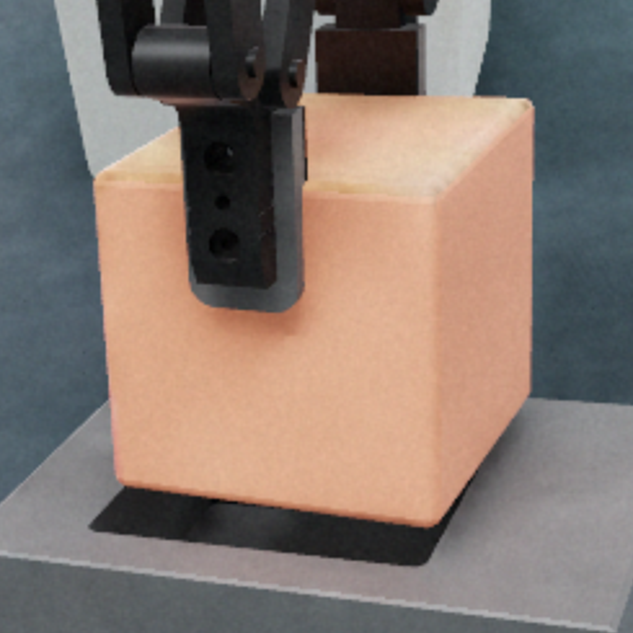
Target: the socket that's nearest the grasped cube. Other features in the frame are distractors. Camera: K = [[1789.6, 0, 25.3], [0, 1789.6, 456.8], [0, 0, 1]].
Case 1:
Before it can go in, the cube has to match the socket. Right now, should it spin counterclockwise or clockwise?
counterclockwise

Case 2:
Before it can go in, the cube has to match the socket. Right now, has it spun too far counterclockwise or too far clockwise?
clockwise

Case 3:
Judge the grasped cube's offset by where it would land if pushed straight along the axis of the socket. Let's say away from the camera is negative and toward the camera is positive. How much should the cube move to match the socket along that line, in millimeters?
+4 mm

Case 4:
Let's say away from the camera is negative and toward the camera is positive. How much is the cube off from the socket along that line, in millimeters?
-4 mm

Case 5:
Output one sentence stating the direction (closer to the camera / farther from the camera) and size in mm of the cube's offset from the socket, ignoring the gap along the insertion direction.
The cube is 4 mm farther from the camera.

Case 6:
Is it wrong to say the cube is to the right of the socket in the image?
No

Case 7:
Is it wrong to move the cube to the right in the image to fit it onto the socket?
Yes
